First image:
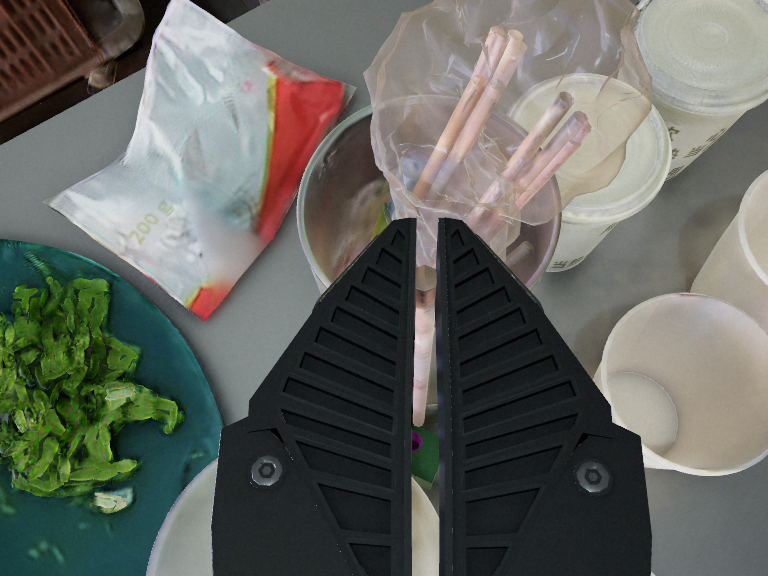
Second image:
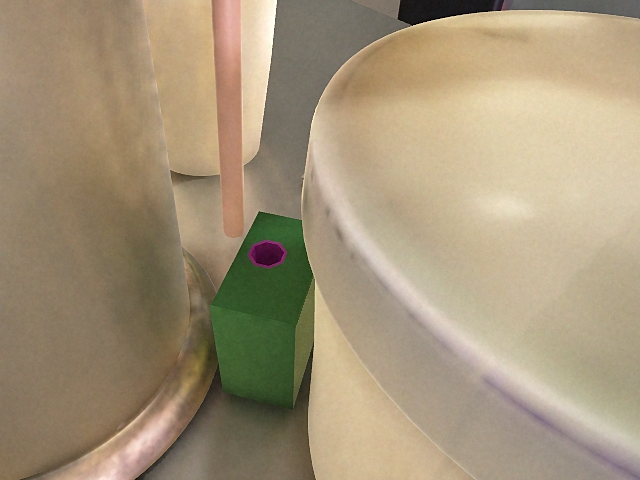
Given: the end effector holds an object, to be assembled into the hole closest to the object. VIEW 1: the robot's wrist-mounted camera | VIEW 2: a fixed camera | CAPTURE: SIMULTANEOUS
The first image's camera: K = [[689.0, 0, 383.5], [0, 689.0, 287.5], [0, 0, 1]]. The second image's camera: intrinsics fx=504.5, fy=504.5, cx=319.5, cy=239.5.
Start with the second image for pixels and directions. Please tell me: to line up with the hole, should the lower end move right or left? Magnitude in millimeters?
9.0 mm right
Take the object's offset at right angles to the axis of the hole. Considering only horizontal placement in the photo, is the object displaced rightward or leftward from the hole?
It's displaced leftward.
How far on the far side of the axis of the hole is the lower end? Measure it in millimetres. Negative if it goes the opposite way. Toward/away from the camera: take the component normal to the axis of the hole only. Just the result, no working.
3.2
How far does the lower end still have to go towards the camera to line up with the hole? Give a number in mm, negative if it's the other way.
3.2
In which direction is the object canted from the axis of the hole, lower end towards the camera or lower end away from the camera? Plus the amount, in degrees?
0°
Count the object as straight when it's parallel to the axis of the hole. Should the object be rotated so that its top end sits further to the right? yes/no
no
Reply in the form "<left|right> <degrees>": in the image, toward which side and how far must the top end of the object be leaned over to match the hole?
left 2
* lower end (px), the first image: (418, 421)
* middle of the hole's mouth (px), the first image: (411, 441)
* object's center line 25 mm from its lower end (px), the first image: (418, 414)
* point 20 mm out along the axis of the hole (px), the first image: (411, 435)
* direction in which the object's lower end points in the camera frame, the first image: [0.04, 0.31, 0.95]
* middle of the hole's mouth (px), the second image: (267, 253)
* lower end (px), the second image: (233, 231)
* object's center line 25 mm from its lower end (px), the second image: (231, 156)
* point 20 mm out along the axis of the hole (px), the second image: (265, 199)
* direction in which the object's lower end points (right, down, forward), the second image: [-0.09, 0.72, 0.69]
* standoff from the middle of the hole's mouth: 6.3 mm
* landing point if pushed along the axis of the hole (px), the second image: (235, 247)
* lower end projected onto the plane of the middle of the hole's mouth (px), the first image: (418, 423)
